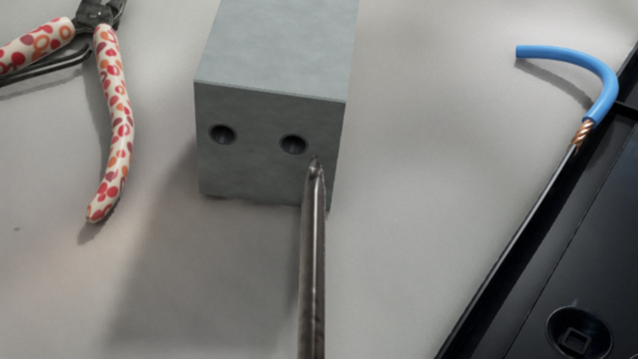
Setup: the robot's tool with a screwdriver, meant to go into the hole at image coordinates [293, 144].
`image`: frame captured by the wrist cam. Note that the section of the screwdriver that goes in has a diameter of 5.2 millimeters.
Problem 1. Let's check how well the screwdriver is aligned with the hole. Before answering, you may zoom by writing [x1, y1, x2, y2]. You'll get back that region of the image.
[230, 80, 410, 260]
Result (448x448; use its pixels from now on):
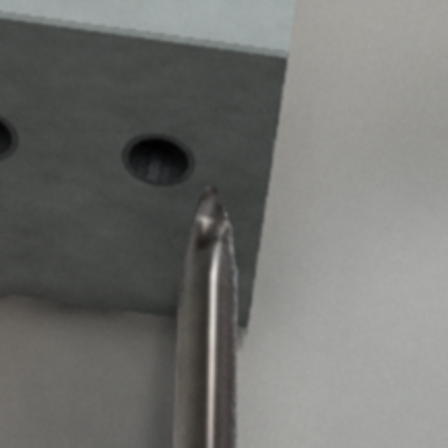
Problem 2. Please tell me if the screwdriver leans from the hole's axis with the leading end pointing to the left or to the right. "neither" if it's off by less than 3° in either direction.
left
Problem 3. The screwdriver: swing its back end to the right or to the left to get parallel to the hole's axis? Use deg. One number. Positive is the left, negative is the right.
5
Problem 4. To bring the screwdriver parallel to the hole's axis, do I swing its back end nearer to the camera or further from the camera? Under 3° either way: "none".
further
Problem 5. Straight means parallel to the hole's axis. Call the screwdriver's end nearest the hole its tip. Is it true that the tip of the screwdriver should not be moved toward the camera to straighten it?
No
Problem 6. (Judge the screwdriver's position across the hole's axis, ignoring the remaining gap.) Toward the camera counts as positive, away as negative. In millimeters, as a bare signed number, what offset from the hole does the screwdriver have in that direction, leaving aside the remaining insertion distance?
8.5
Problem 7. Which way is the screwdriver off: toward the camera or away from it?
Toward the camera, 8.5 mm.
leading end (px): (210, 190)
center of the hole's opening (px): (158, 160)
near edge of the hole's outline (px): (161, 138)
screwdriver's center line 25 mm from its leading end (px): (206, 387)
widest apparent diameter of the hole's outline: 61 px
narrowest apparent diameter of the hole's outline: 42 px
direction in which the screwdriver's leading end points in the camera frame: [0.01, -0.69, 0.73]
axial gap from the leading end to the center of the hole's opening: 1.12 cm
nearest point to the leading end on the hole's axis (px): (143, 240)
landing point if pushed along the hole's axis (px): (223, 110)
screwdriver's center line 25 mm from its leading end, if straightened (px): (176, 398)
